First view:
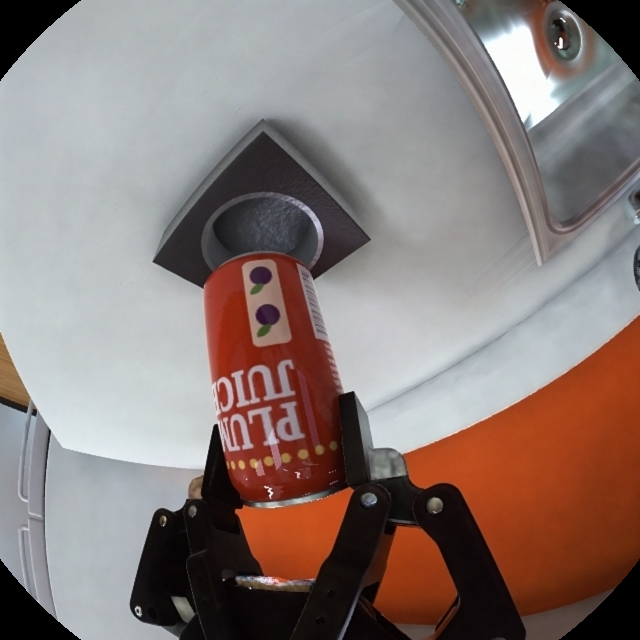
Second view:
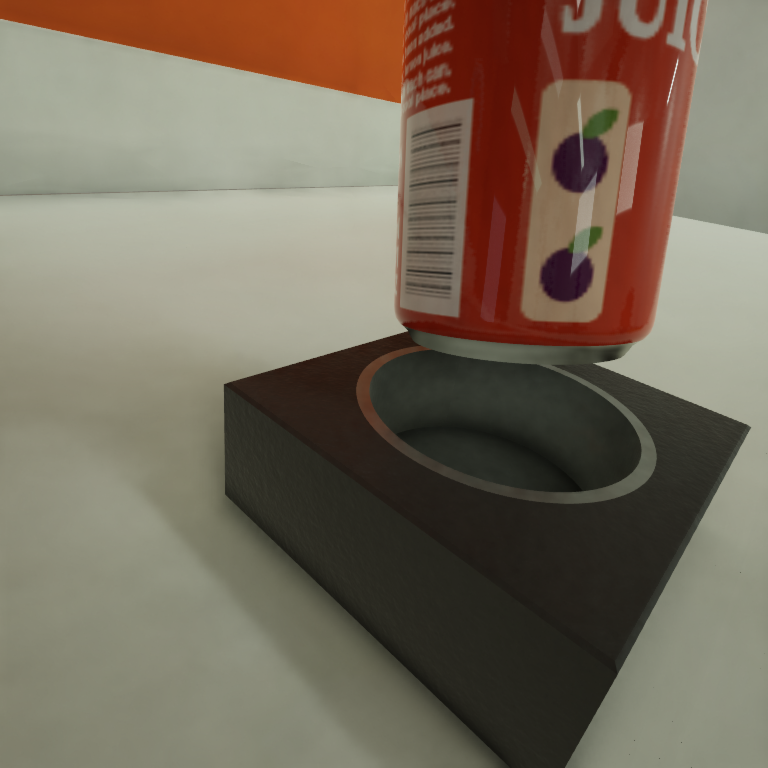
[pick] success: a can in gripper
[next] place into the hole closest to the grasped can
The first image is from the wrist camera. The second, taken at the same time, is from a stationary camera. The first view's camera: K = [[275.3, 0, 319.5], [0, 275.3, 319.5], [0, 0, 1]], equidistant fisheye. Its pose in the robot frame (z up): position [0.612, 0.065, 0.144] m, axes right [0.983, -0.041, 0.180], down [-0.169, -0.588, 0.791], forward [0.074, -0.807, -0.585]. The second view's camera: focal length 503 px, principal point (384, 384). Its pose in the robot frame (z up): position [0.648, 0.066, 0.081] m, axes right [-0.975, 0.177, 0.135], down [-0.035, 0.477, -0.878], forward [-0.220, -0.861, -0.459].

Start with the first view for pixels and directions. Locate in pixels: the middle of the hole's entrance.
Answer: (262, 247)

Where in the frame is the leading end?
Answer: (256, 279)

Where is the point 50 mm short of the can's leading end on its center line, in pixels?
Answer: (273, 371)

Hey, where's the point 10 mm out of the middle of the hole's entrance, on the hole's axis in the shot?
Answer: (263, 259)

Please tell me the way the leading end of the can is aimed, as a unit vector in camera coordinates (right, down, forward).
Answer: [-0.24, -0.90, 0.37]

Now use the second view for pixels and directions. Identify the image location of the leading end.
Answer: (513, 343)

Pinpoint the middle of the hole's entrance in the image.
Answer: (500, 404)

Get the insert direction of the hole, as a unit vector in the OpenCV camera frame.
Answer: [-0.14, 0.88, 0.46]

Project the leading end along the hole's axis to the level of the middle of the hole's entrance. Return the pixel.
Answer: (504, 377)

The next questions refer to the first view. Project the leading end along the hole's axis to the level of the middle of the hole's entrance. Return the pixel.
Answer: (256, 267)

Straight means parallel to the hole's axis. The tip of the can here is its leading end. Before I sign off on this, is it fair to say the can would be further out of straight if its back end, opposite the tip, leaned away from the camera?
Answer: Yes

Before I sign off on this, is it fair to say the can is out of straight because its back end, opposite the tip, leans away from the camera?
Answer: Yes

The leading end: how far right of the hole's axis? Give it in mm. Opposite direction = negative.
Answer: -4

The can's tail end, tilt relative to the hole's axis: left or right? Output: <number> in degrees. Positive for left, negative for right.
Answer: -6

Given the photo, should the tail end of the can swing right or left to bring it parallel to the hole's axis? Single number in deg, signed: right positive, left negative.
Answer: -6

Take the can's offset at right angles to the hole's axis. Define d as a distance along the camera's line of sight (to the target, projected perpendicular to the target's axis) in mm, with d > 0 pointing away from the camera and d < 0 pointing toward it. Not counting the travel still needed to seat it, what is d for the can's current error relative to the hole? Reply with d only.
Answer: 14

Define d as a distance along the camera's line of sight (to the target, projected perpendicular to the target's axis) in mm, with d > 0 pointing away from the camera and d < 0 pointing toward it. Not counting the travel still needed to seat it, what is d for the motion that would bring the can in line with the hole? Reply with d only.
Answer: -14
